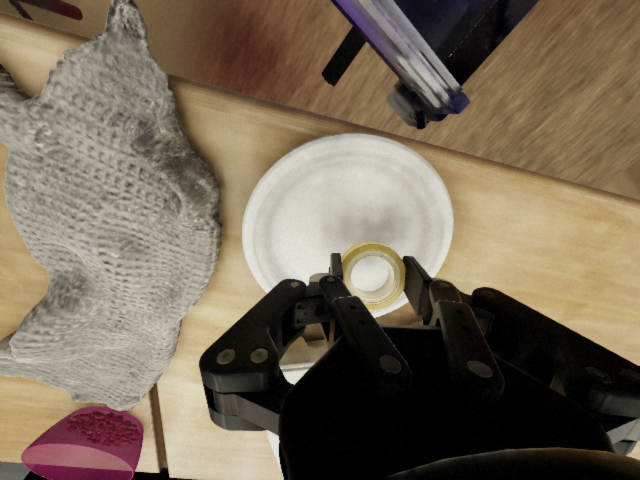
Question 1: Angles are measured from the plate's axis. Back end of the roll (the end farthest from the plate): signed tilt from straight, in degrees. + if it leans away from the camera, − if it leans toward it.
-21°
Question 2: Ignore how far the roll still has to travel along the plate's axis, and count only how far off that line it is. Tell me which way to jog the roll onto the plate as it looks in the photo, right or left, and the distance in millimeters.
Left, 9 millimeters
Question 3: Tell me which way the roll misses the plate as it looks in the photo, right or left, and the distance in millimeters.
Right, 9 millimeters
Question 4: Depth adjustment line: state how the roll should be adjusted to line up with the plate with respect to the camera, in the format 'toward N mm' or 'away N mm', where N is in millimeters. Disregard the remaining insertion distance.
toward 17 mm
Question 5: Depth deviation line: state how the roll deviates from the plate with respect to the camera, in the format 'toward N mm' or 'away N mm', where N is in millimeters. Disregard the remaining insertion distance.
away 17 mm
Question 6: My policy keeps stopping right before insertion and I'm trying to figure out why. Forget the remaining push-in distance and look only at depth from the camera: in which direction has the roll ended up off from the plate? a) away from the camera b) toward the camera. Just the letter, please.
a
